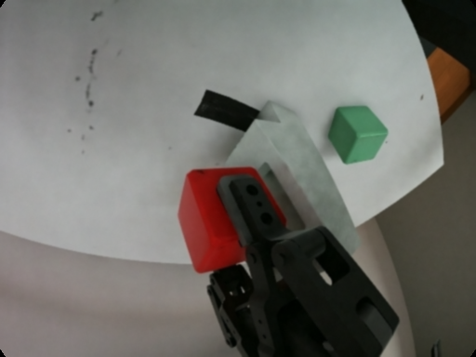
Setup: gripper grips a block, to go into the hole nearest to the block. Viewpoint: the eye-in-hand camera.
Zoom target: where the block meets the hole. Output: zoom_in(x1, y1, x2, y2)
zoom_in(170, 90, 390, 310)
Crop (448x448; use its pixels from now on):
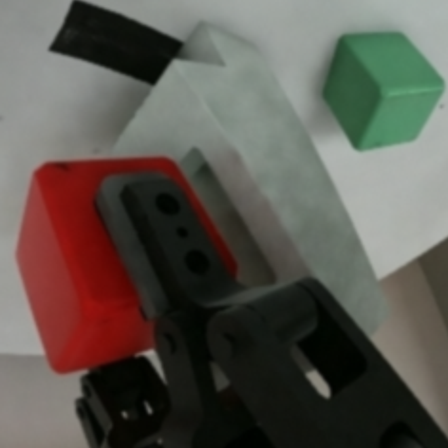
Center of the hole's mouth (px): (189, 249)
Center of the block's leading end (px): (176, 253)
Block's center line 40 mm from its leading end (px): (65, 273)
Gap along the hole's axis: 7 mm
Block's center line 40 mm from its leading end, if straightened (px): (74, 282)
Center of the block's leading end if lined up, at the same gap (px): (175, 253)
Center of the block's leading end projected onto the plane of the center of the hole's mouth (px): (190, 248)

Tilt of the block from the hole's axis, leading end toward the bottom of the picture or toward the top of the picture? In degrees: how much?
Down, 5°

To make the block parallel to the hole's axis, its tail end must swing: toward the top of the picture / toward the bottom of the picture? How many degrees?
Down, 5°

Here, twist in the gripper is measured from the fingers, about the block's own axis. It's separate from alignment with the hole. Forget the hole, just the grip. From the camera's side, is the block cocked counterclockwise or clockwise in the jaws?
counterclockwise

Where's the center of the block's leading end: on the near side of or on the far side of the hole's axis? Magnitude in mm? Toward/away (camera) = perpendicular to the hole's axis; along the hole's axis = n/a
0 mm

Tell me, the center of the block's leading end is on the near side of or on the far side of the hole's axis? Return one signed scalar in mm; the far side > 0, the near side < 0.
0

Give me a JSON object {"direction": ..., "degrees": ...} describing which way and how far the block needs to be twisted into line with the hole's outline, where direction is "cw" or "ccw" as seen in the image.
{"direction": "cw", "degrees": 8}

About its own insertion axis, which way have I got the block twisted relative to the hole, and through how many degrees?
Counterclockwise, through 8 degrees.

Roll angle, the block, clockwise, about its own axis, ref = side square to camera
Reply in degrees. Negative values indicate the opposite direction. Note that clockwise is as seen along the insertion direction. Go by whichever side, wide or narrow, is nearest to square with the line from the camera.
-28

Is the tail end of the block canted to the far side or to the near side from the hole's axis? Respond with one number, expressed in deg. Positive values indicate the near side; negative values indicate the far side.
-7

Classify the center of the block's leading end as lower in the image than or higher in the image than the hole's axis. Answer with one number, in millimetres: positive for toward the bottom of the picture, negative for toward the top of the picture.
0
